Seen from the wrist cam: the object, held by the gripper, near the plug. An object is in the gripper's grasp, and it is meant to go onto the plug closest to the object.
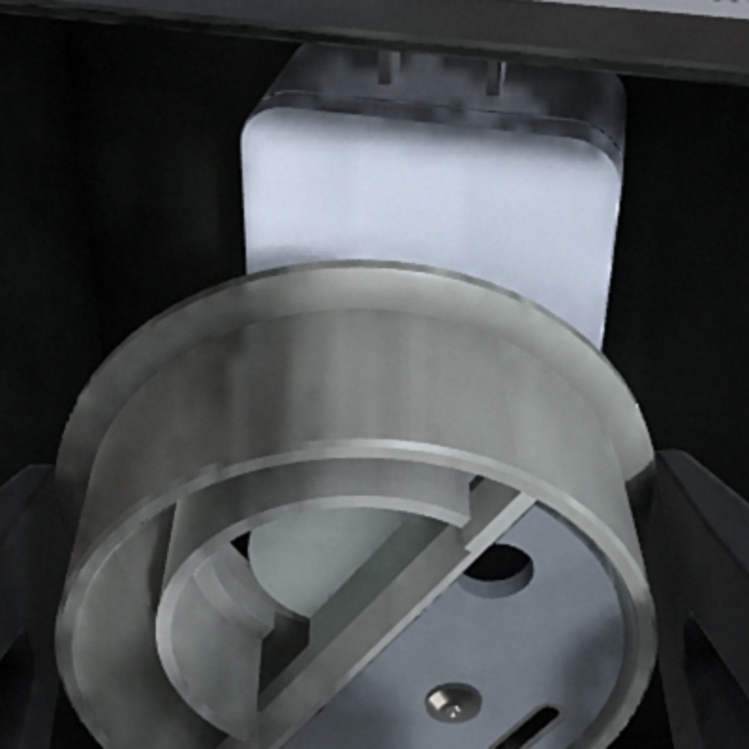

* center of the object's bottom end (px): (357, 495)
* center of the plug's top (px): (418, 319)
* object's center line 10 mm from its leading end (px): (357, 579)
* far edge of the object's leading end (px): (299, 682)
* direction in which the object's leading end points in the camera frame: [-0.01, -0.48, 0.88]
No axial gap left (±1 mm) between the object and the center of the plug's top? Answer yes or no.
no
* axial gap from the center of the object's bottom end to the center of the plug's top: 32.7 mm
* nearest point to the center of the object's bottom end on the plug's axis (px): (357, 512)
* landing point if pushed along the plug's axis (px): (418, 304)
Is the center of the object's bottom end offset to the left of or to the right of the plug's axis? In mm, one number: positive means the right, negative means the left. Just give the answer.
-0.6
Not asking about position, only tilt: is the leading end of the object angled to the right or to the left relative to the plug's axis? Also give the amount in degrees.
13° left
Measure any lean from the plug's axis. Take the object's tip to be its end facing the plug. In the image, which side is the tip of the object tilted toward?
Left
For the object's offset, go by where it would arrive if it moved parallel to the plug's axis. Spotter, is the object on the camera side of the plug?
Yes
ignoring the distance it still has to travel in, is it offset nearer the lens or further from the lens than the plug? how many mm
nearer the lens, 2.2 mm
